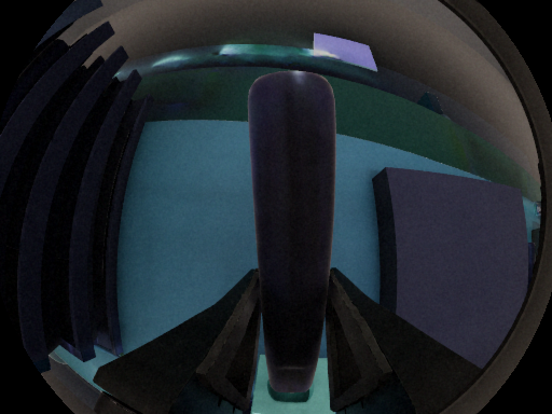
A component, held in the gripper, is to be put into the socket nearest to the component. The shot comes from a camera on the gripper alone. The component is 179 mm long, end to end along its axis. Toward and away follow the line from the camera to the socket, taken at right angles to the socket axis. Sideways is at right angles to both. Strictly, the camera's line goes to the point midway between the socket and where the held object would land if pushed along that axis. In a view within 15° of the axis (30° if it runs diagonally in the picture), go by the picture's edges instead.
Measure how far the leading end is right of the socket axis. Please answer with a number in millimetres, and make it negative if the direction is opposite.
-2.7
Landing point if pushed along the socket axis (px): (288, 382)
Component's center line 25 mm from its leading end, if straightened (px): (297, 365)
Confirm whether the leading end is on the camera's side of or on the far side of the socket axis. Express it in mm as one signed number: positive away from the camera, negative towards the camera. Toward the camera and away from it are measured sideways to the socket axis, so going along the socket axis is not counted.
+1.4
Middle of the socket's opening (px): (291, 385)
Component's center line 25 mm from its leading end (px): (291, 362)
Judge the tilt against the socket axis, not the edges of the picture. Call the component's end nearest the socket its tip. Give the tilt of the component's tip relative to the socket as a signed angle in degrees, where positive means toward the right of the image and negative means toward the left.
+10°
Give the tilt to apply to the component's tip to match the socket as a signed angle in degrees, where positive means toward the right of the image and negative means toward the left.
-10°
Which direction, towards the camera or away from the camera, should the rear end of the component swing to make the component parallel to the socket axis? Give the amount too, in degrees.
1° towards
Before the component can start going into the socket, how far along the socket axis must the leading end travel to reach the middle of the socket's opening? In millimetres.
Unclear at this size: roughly 7 to 25 mm. A closer look would help.
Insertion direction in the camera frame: [-0.11, 0.93, 0.34]
